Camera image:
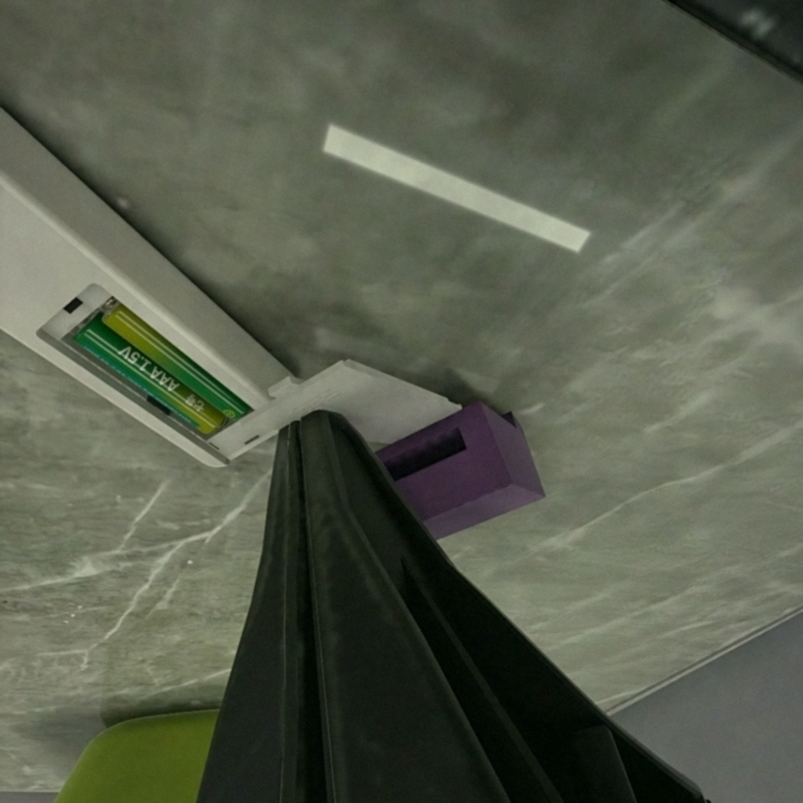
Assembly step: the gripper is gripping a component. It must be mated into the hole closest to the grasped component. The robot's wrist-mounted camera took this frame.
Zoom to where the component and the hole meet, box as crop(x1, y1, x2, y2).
crop(120, 200, 520, 600)
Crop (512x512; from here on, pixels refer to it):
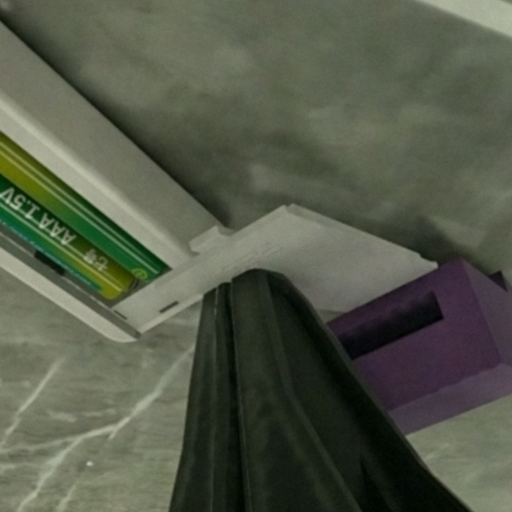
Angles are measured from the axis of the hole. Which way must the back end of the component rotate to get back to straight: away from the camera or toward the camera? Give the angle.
Away from the camera, 6°
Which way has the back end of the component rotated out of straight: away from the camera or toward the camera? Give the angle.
Toward the camera, 6°
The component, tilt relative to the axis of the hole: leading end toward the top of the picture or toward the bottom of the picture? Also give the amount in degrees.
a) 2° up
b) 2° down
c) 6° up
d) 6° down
c
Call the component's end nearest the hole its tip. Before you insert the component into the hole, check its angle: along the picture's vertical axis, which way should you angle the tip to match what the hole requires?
Down
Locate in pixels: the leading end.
(391, 287)
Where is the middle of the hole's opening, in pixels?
(383, 330)
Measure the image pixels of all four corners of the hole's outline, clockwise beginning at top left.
(328, 340), (433, 290), (444, 318), (335, 368)
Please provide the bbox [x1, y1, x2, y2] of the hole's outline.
[328, 290, 444, 368]
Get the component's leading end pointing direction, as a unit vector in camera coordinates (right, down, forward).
[0.43, 0.13, 0.89]
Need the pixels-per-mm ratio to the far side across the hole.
4.0
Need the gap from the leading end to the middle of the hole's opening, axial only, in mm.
2
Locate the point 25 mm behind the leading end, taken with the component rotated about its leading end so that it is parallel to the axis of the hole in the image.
(333, 259)
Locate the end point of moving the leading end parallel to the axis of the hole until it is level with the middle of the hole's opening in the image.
(394, 289)
